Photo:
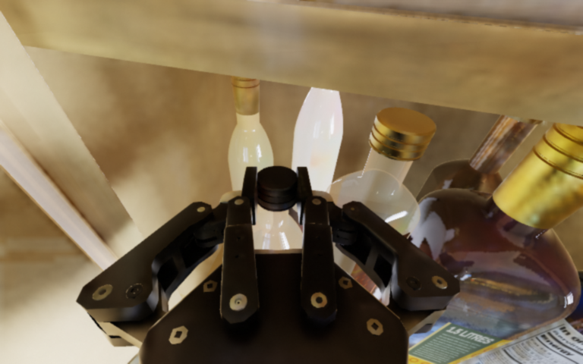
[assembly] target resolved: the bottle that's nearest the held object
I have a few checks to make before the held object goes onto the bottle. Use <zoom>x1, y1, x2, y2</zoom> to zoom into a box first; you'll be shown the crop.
<zoom>240, 160, 340, 260</zoom>
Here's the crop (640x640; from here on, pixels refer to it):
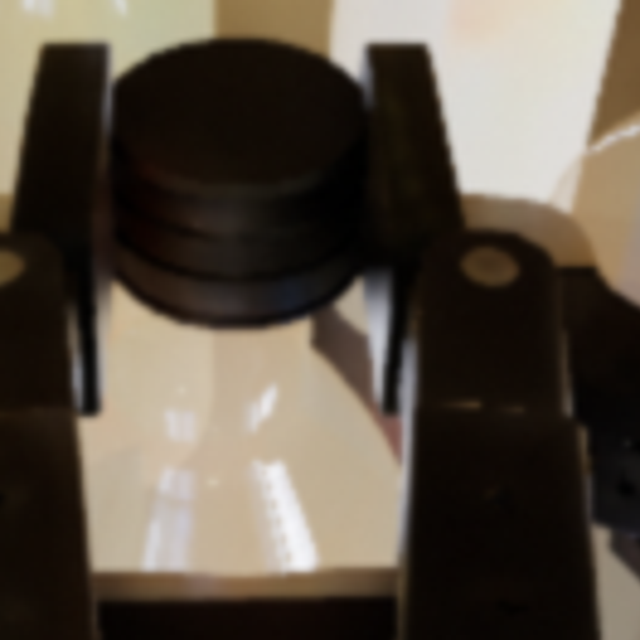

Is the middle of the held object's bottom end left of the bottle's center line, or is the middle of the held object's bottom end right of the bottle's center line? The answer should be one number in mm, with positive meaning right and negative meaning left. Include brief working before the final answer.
Lower end at (237, 243), bottle at (205, 276)
Gap along the axis ≈ 3.6 mm
Pushed straight on, it lands at (236, 264)
Its miss has a component of 30.5 px right
Scale that way ≈ 8.75 px/mm
Offset = 30.5 / 8.75 = 3.5 mm
So: 3.5

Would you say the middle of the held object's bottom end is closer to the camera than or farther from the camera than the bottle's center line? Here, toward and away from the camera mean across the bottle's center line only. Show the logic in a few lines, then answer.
Lower end at (237, 243), bottle at (205, 276)
Gap along the axis ≈ 3.6 mm
Pushed straight on, it lands at (236, 264)
Its miss has a component of 11.4 px farther from the camera
Scale that way ≈ 6.44 px/mm
Offset = 11.4 / 6.44 = 1.8 mm
So: Farther

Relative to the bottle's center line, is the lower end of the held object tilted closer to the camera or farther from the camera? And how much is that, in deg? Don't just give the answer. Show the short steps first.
If it were straight, the held object would be seen about 44° from end-on
It's seen about 50° from end-on
Its upper end leans 50 - 44 = 6° farther from the camera, so its lower end points closer to the camera
So: Closer, 6°

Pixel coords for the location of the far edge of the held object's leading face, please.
(237, 164)

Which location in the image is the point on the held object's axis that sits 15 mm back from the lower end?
(237, 135)

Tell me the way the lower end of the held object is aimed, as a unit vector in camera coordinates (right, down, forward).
[-0.04, 0.81, 0.58]

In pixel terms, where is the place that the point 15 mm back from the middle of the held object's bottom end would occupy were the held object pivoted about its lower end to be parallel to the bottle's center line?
(239, 146)
